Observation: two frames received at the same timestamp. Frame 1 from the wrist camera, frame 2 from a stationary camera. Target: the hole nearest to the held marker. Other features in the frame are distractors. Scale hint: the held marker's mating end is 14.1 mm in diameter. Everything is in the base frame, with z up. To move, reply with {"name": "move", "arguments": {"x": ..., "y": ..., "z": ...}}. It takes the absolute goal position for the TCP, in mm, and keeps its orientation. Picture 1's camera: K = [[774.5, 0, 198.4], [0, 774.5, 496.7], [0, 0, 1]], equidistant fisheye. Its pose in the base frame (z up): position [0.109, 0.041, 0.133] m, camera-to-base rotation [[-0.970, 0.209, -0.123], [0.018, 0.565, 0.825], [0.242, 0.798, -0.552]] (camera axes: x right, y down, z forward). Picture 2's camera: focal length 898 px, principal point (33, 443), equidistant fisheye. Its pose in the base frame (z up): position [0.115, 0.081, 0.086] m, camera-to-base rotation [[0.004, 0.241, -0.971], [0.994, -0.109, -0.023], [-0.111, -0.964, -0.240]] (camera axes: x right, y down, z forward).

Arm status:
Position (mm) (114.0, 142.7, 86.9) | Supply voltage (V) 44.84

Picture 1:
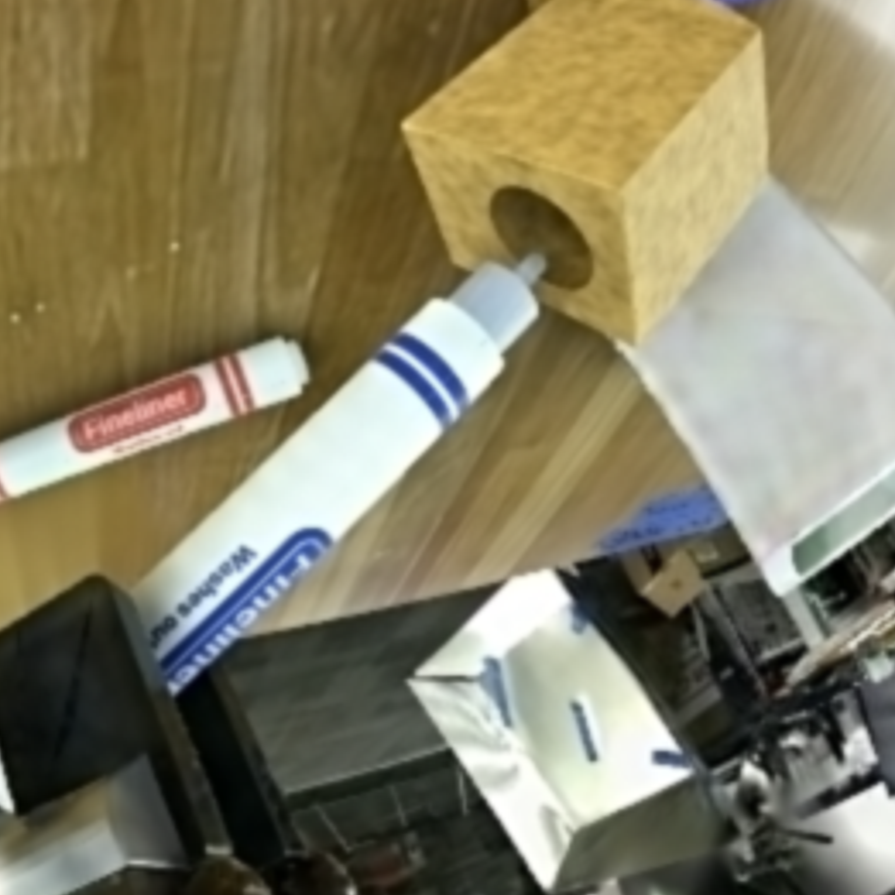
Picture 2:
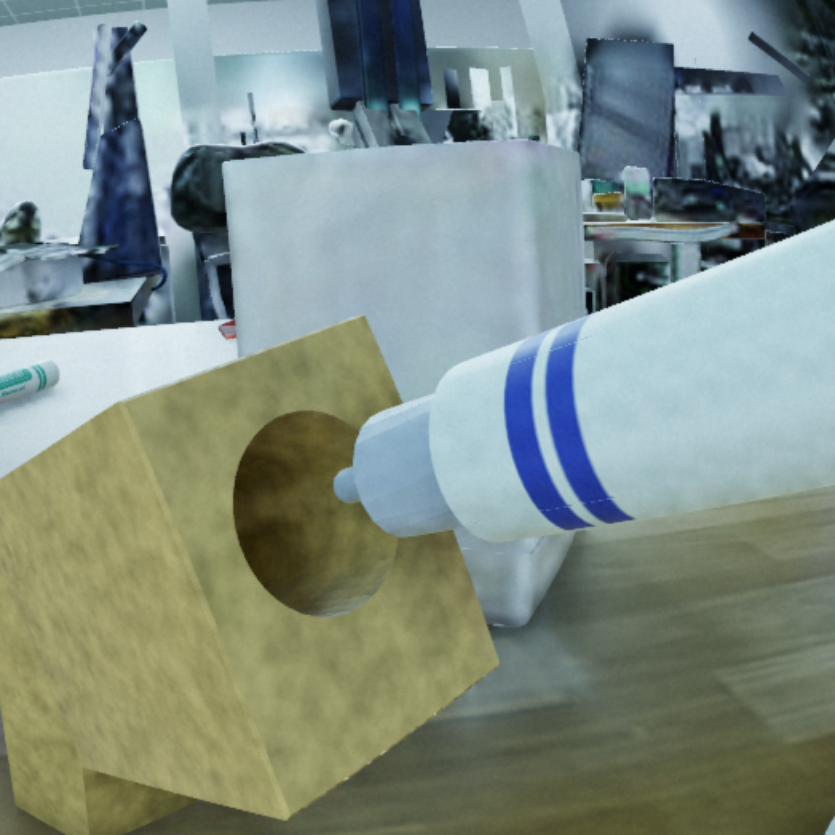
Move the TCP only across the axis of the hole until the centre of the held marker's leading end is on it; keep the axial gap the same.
{"name": "move", "arguments": {"x": 115.0, "y": 142.0, "z": 85.4}}
